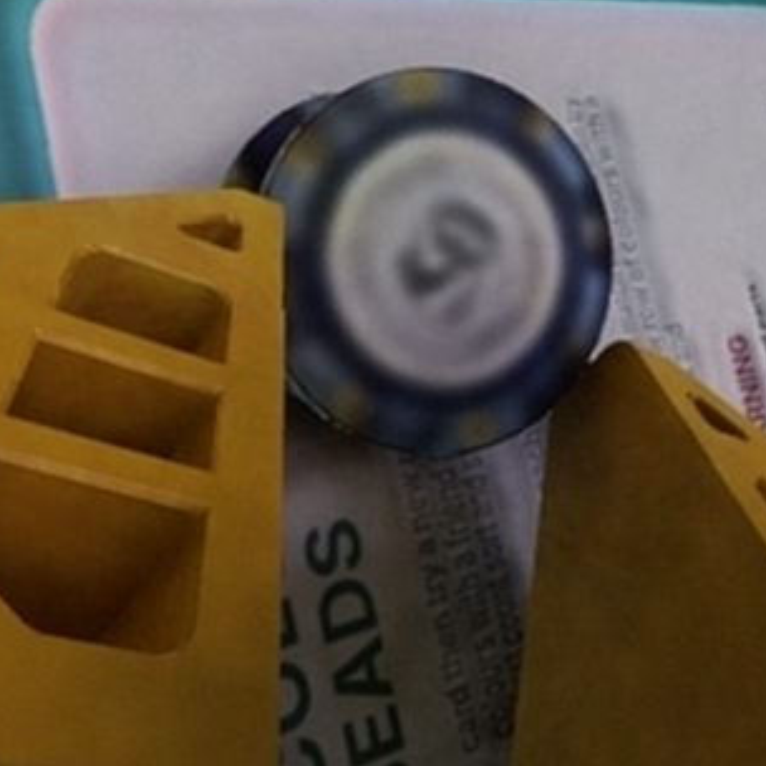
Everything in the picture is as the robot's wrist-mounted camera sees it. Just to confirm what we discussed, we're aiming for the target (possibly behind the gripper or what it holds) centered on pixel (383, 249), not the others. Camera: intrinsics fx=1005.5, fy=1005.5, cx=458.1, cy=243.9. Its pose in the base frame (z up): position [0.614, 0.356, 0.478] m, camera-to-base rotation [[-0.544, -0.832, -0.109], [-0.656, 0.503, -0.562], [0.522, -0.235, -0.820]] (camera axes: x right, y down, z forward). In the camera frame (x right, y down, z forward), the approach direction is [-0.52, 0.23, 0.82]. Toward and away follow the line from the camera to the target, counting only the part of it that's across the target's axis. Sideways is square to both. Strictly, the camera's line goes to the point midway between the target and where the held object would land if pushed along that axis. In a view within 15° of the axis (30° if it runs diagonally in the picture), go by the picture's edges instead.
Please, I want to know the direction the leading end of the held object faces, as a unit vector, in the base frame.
[0.07, -0.23, -0.97]
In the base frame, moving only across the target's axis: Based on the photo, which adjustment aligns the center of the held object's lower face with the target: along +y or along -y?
-y
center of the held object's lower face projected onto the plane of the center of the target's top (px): (374, 288)
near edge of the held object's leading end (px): (262, 338)
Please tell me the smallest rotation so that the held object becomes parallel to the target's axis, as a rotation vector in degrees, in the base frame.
[13, 4, 0]
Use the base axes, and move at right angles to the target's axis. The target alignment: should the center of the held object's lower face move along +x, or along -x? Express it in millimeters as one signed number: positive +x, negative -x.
3.1
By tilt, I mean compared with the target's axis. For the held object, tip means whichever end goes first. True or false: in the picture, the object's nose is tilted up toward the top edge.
True
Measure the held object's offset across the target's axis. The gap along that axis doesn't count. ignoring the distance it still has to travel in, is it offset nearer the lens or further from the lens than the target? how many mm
nearer the lens, 3.4 mm
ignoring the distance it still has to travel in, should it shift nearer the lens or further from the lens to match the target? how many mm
further from the lens, 3.4 mm
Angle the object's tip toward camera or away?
toward
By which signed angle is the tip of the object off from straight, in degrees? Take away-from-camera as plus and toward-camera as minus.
+12°
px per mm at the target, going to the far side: 7.2
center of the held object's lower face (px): (436, 260)
